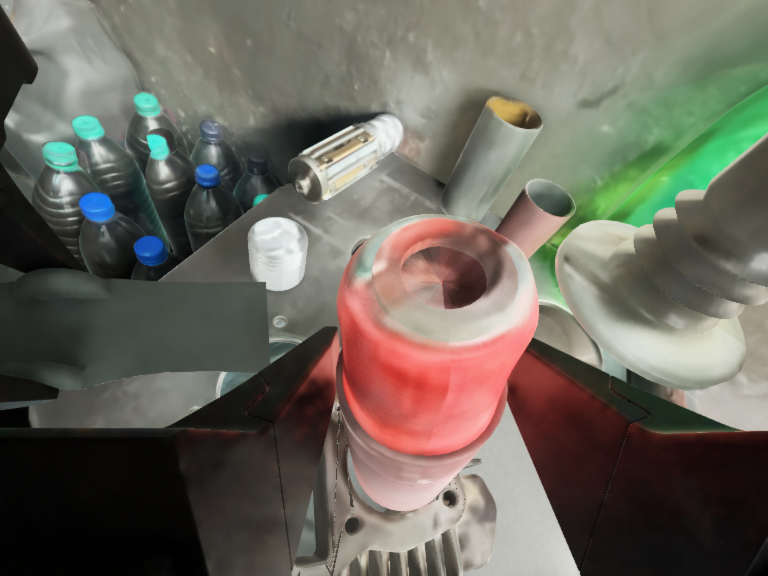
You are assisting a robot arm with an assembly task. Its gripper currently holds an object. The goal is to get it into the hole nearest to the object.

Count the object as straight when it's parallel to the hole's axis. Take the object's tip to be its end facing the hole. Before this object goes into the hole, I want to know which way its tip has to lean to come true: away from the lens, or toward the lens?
Toward the lens
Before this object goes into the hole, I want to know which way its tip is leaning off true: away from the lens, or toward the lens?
Away from the lens
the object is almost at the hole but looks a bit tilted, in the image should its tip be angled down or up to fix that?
its tip should be angled up.
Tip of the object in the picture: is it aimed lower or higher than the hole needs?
lower
